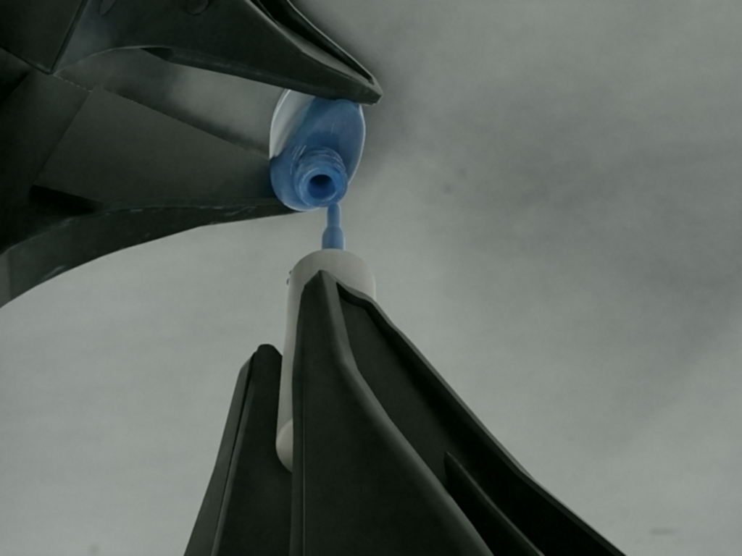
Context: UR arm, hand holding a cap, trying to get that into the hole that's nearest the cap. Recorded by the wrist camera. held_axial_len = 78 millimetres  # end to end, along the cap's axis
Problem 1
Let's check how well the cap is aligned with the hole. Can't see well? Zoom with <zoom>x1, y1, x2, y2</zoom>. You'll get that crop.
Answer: <zoom>290, 160, 420, 290</zoom>
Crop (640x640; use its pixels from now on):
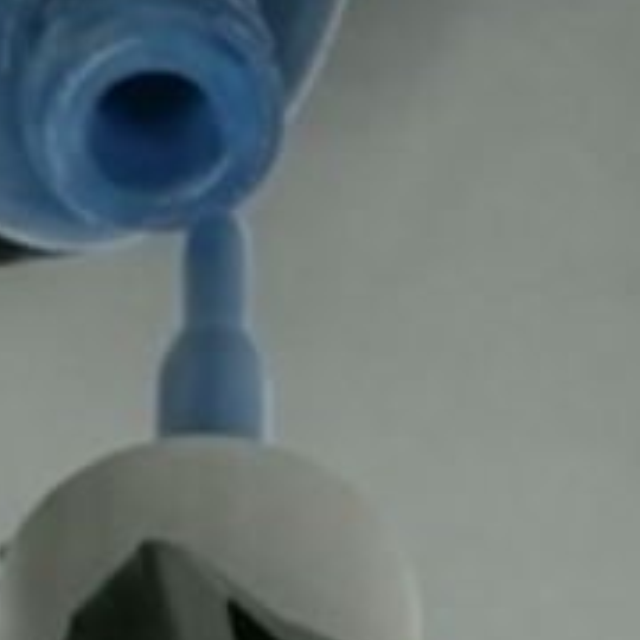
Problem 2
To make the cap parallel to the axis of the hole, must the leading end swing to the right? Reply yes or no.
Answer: no
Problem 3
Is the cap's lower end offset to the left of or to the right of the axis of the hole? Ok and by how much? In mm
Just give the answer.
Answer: right, 2.5 mm
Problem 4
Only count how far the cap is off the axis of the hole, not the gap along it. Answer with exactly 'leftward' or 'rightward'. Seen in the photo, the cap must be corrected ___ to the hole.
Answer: leftward
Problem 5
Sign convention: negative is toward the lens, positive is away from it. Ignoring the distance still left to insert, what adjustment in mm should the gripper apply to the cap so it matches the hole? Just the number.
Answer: -2.0
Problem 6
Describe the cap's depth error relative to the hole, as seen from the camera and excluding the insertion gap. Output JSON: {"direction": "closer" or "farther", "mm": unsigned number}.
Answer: {"direction": "farther", "mm": 2.0}
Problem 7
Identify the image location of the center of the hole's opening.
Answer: (154, 133)
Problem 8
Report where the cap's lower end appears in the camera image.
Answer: (217, 220)
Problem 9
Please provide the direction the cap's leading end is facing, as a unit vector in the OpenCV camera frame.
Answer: [-0.03, -0.53, 0.85]
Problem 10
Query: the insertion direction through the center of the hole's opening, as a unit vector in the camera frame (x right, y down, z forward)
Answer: [-0.09, -0.52, 0.85]
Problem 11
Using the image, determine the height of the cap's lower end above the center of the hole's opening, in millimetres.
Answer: 5.9 mm
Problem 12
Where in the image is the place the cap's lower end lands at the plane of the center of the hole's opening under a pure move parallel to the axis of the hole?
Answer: (210, 166)
